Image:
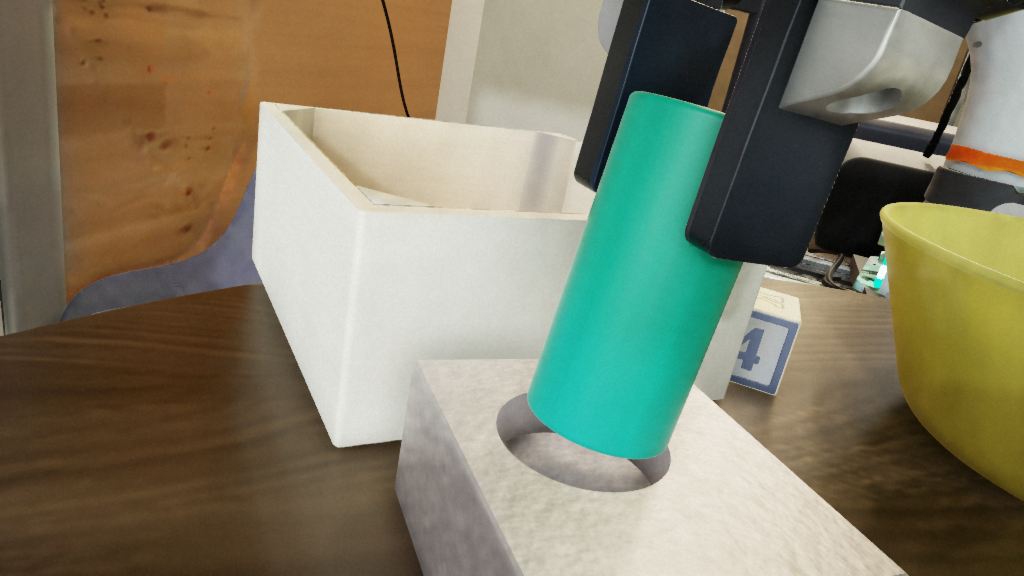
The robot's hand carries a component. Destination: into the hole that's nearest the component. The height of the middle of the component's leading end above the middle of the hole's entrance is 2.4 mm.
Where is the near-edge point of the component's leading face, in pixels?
(588, 452)

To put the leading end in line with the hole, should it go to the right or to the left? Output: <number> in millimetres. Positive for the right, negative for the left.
-2

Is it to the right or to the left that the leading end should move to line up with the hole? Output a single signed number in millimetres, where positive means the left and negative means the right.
2

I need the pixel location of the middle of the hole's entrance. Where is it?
(583, 435)

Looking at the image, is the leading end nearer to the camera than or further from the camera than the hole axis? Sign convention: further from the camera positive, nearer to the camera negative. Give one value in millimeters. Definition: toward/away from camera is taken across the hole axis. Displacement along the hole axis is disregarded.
2

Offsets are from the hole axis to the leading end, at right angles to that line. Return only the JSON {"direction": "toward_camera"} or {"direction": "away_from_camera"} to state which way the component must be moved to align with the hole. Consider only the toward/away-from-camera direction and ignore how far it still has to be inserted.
{"direction": "toward_camera"}

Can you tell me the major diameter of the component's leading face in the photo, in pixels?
150

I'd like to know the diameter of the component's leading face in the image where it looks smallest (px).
57

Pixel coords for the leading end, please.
(595, 420)

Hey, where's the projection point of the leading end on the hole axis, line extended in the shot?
(586, 424)

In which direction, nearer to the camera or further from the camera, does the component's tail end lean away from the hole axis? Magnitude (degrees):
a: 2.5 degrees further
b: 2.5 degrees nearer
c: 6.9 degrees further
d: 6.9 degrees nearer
c

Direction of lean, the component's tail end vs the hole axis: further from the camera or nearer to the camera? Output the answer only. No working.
further

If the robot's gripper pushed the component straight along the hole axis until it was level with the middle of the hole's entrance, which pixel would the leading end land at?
(592, 431)

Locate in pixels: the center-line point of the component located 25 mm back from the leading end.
(639, 301)

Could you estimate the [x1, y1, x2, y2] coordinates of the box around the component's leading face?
[525, 385, 666, 461]

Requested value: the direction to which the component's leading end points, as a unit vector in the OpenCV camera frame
[-0.29, 0.92, 0.25]

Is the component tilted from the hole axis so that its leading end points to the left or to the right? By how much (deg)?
5.1 degrees left

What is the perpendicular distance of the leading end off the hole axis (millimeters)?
3
